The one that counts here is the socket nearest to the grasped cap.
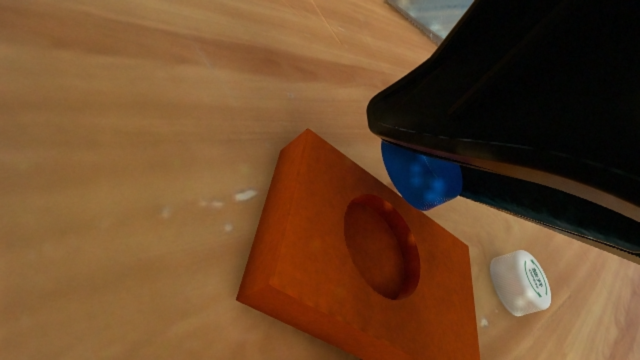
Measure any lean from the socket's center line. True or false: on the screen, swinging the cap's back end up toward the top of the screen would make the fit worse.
False
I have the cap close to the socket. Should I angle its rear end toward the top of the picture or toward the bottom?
Top
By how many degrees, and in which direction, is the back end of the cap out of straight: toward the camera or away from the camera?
3.3°, away from the camera
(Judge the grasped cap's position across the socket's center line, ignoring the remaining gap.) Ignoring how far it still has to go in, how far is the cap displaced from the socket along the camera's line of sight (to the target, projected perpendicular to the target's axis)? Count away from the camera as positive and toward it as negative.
+16 mm
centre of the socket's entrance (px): (384, 244)
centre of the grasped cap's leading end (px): (408, 169)
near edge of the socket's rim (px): (353, 263)
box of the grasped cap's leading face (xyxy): [380, 130, 434, 211]
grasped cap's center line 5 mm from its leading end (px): (421, 163)
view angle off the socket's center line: 54.0°
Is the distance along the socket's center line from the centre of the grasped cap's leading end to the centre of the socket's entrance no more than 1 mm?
no
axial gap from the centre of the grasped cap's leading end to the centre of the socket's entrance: 12 mm
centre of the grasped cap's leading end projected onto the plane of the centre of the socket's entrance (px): (382, 185)
